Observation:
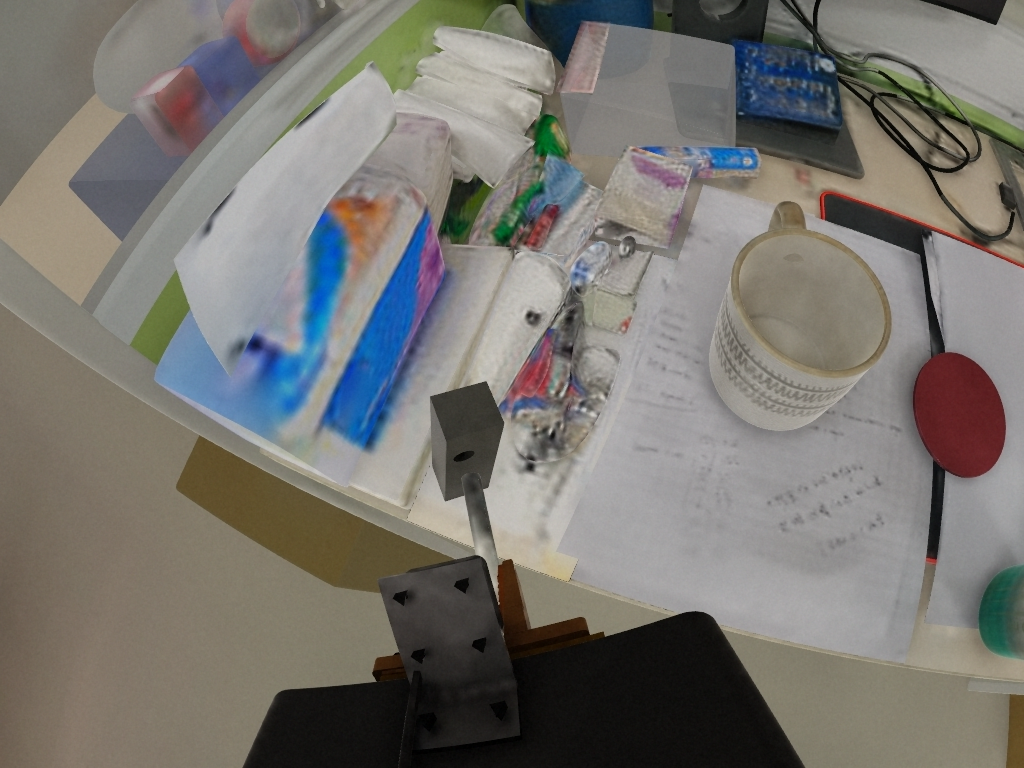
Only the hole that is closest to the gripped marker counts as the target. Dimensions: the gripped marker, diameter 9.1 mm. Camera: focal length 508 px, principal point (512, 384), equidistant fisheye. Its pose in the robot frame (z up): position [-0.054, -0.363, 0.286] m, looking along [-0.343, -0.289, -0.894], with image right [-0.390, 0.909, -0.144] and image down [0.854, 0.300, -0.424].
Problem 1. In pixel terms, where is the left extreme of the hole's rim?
(453, 460)
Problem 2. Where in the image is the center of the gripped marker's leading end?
(470, 476)
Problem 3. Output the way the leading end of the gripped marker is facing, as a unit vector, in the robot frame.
[-0.79, -0.60, -0.17]
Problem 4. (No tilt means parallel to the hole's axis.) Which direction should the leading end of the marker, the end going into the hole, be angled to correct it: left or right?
left
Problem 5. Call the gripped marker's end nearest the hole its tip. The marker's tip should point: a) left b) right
a
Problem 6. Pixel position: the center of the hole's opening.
(464, 456)
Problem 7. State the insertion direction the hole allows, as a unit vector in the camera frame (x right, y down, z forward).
[-0.37, -0.81, 0.45]
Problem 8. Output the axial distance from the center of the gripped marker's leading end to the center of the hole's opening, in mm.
9.5
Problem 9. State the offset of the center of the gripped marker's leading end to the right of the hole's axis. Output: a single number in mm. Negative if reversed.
-0.5
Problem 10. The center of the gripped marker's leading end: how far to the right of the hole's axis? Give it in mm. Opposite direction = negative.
-0.5
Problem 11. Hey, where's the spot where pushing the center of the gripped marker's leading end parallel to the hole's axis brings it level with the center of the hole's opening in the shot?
(463, 458)
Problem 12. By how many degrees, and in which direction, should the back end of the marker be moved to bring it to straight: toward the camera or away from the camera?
9°, away from the camera
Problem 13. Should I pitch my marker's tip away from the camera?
No.
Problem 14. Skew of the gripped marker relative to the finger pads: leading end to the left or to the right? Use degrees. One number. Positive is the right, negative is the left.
-1
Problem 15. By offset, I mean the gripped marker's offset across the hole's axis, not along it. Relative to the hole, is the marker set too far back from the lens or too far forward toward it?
Too far back from the lens, 2.4 mm.
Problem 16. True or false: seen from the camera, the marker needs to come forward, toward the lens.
True
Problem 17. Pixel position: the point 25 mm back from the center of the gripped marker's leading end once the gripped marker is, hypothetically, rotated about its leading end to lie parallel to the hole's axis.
(489, 524)
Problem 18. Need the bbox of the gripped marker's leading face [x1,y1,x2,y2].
[461, 471, 480, 480]
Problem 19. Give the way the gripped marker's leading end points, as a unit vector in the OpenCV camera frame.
[-0.21, -0.78, 0.59]
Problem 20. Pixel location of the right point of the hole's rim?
(474, 452)
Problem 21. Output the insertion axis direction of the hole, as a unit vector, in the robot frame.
[-0.71, -0.71, 0.00]
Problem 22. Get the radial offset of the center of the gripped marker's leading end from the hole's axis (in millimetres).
2.5
